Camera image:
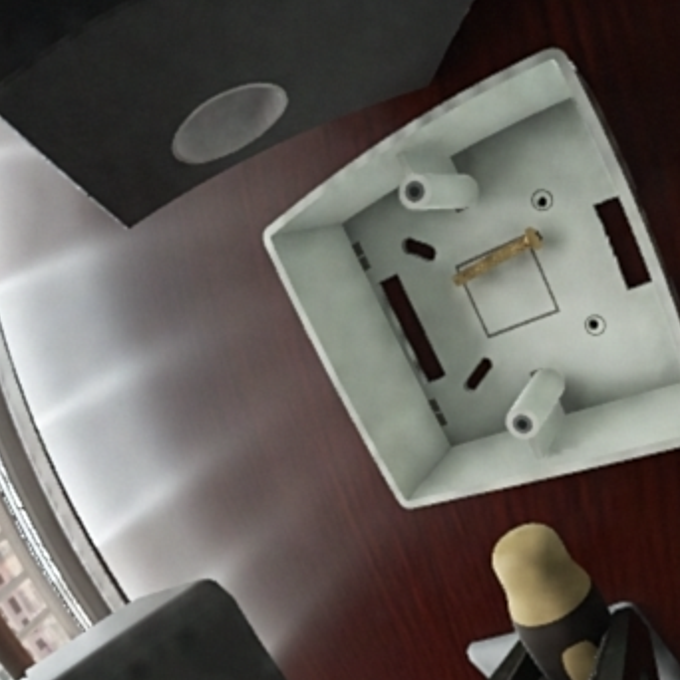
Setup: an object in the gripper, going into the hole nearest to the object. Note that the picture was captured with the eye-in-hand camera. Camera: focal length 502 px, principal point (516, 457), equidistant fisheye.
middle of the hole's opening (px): (229, 124)
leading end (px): (515, 533)
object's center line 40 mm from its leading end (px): (581, 652)
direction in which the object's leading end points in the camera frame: [-0.44, -0.86, -0.26]
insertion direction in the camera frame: [-0.44, -0.83, -0.33]
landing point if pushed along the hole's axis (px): (279, 96)
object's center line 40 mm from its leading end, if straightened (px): (581, 645)
